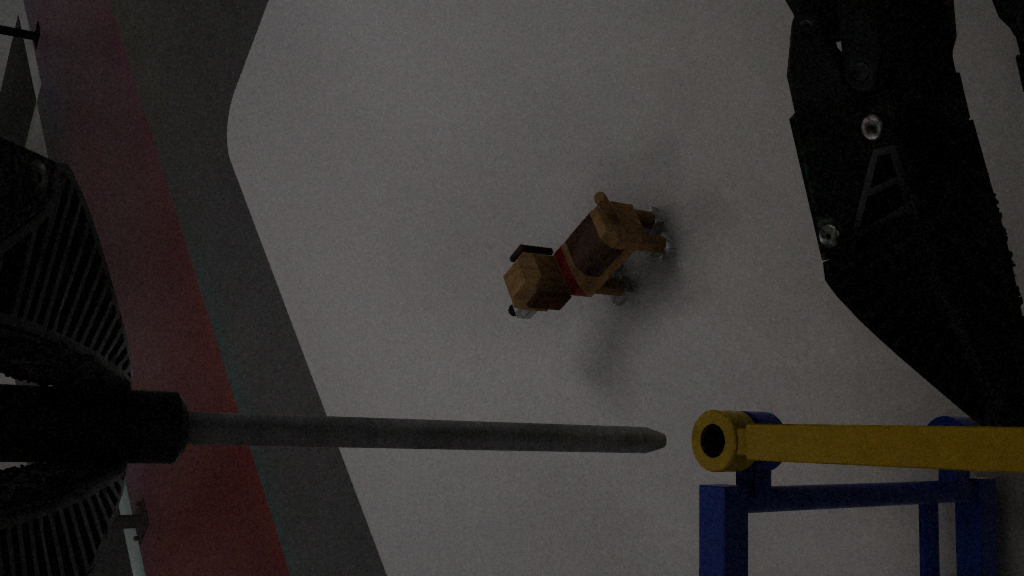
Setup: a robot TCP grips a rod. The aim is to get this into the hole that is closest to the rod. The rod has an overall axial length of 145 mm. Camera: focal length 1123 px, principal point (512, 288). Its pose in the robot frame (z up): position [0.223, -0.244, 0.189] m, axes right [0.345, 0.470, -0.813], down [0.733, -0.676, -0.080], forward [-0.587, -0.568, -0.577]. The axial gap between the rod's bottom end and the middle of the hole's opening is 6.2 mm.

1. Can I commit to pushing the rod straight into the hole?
No. Swing the rod's rear end 5° closer to the camera, pivoting on its leading end. Move the rod 10.0 mm closer to the camera. Then slide it straight in.
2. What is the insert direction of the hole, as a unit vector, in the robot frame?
[0.00, 0.00, -1.00]
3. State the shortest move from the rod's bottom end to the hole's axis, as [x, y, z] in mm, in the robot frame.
[5.9, 8.0, 0.0]
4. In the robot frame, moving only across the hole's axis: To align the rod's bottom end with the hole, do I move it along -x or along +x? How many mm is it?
5.9 mm +x
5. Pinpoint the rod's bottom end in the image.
(662, 440)
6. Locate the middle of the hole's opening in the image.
(712, 440)
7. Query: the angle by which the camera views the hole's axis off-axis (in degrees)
44
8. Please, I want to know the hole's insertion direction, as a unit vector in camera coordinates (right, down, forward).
[0.81, 0.08, 0.58]
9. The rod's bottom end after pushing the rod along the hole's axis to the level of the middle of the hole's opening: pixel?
(681, 440)
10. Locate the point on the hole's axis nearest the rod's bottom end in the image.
(692, 440)
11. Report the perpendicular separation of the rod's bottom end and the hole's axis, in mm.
10.0
